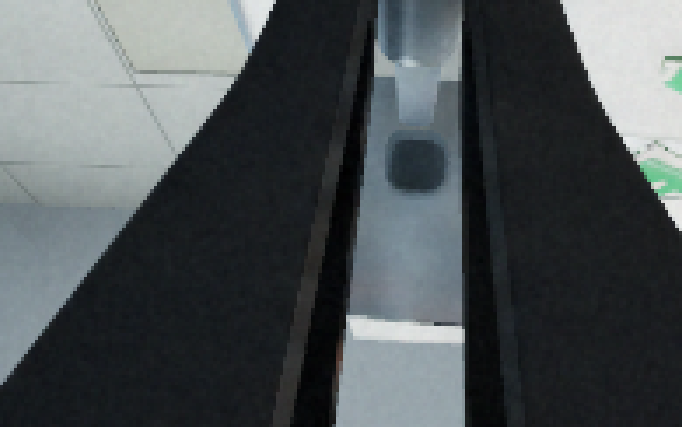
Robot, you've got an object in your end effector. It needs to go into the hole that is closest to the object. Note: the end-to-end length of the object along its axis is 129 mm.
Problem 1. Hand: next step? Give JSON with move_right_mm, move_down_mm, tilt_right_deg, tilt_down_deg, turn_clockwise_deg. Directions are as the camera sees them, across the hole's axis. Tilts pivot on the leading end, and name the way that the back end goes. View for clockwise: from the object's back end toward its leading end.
{"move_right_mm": -0.3, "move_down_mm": 6.0, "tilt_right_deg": -2, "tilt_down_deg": 10, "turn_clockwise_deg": 0}
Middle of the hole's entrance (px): (415, 159)
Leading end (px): (416, 110)
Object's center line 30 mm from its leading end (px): (419, 36)
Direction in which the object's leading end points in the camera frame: [0.02, 0.47, 0.88]
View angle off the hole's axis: 6°
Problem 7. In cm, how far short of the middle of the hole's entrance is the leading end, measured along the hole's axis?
Can't tell exactly from nearly end-on: about 0.80 to 2.80 cm. A look from the side would help.
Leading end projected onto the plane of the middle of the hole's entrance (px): (417, 122)
